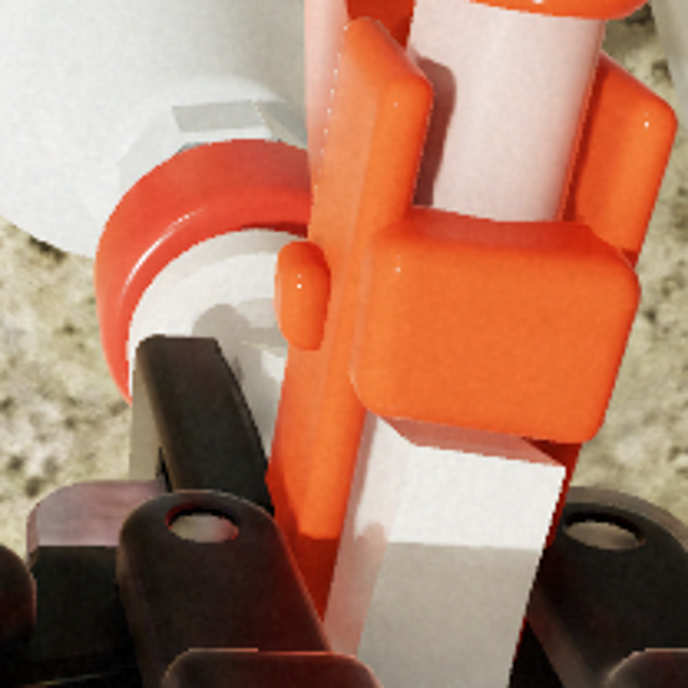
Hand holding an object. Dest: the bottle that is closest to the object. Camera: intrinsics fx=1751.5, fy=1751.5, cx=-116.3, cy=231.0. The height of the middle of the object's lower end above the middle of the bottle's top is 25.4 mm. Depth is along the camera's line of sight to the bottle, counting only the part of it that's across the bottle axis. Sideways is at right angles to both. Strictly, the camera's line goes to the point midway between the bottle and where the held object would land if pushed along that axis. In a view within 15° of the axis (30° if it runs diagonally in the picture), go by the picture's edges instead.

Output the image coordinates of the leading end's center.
(237, 272)
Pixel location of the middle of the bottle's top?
(225, 223)
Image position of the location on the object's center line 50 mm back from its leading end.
(312, 516)
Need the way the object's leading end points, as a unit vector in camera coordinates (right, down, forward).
[0.05, -0.41, 0.91]
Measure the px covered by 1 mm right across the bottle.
7.9
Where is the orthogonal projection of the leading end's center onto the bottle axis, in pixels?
(255, 305)
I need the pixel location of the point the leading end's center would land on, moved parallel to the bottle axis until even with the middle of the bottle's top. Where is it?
(209, 194)
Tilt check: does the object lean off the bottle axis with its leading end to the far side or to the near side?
Near side
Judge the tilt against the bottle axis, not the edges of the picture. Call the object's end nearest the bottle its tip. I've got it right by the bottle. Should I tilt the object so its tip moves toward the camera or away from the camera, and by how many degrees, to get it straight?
Tip away from the camera, 2°
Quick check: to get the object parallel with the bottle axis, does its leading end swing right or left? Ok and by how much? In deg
Left, 1 degree
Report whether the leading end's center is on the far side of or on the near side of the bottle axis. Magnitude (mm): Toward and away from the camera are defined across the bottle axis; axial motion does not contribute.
Near side, 4.6 mm
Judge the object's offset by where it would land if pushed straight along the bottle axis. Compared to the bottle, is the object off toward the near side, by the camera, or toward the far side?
Toward the near side, 4.6 mm.
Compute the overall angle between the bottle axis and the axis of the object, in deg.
2 degrees
